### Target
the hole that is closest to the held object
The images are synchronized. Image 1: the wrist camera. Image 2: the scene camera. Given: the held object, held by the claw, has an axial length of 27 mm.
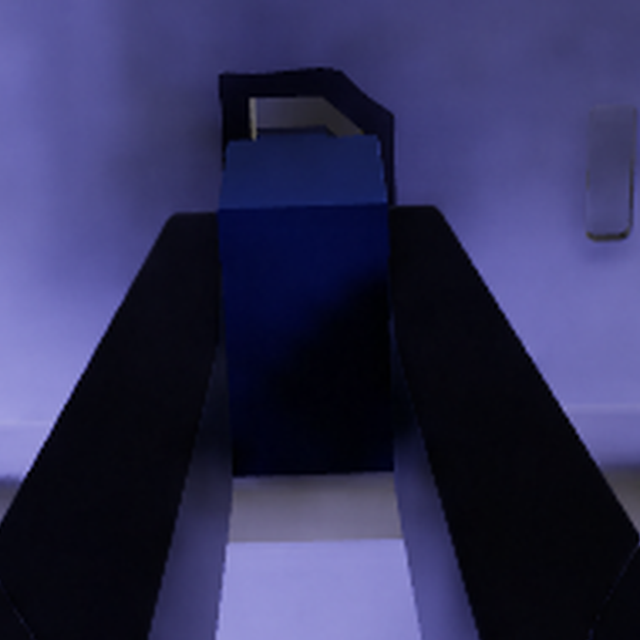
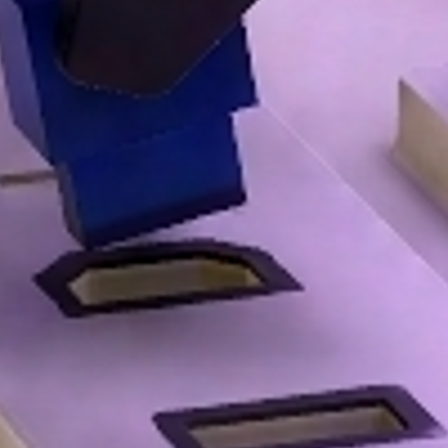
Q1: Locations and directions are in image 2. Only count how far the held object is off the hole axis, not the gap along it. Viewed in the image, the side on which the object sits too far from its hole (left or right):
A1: Left
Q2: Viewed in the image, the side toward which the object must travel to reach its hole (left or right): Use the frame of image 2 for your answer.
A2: Right
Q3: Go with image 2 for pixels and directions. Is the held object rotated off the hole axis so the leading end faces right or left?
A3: Right
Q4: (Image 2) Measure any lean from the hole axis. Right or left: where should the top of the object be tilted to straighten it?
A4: right
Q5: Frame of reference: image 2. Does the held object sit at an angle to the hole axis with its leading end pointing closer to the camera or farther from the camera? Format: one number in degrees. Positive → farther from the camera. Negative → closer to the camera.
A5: 3.4
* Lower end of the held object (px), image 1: [306, 216]
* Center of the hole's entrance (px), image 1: [308, 187]
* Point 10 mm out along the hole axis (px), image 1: [309, 246]
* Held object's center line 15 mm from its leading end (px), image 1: [307, 281]
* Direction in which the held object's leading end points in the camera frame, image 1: [0.01, -0.23, 0.97]
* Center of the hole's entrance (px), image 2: [160, 274]
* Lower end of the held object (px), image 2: [153, 213]
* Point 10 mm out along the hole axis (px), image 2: [161, 176]
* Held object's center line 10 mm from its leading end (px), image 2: [135, 118]
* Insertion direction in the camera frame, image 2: [0.02, 0.93, 0.37]
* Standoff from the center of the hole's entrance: 6.5 mm
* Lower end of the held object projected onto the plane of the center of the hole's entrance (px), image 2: [152, 276]
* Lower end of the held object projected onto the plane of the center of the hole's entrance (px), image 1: [306, 179]
